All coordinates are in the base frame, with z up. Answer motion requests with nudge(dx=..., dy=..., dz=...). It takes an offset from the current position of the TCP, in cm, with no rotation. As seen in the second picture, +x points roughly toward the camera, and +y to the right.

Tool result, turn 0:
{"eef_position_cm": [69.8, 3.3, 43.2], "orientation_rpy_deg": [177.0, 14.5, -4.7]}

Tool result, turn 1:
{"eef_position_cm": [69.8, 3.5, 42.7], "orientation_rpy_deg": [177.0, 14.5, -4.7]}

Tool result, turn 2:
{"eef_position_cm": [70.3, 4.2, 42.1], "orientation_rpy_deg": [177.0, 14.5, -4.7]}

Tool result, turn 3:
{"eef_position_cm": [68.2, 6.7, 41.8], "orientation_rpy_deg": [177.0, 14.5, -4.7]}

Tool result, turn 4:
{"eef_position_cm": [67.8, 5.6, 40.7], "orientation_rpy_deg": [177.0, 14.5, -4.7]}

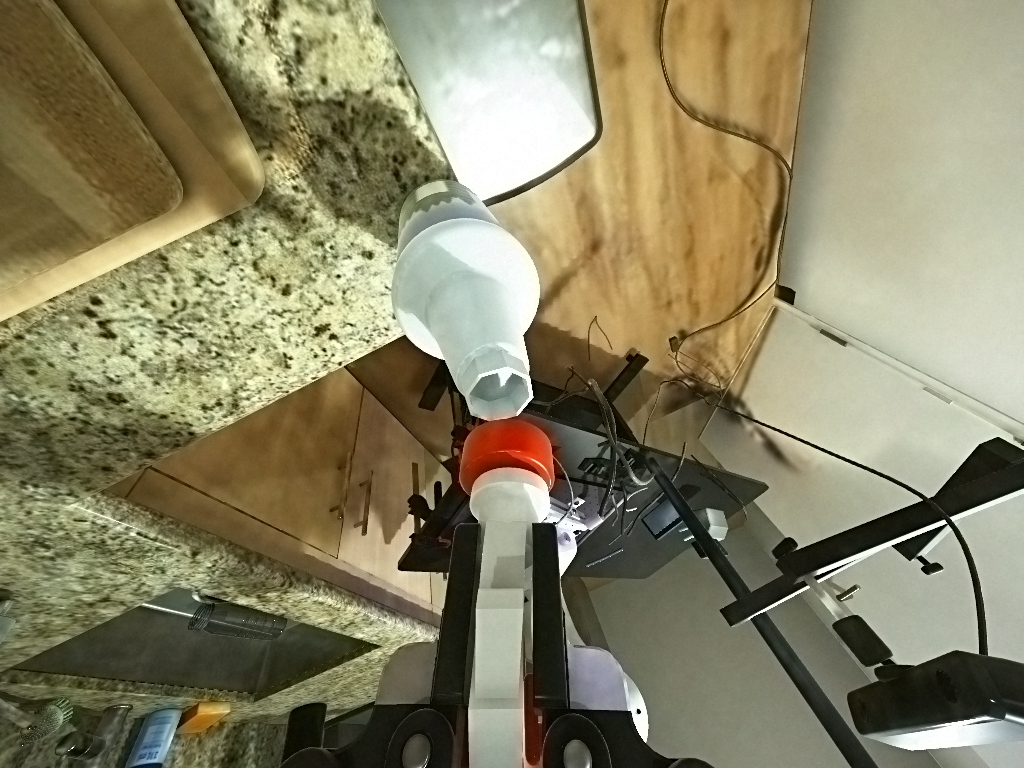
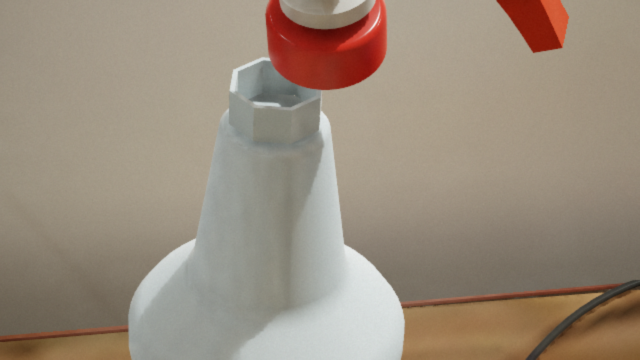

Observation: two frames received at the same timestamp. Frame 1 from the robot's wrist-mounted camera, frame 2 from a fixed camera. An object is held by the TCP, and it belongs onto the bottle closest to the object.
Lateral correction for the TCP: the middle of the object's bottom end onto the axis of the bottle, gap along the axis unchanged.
nudge(dx=-0.3, dy=-1.4, dz=0.0)
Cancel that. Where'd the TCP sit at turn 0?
[69.8, 3.3, 43.2]
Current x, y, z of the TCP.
[67.8, 5.6, 40.7]
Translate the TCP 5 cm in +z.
nudge(dx=0.0, dy=0.0, dz=5.0)
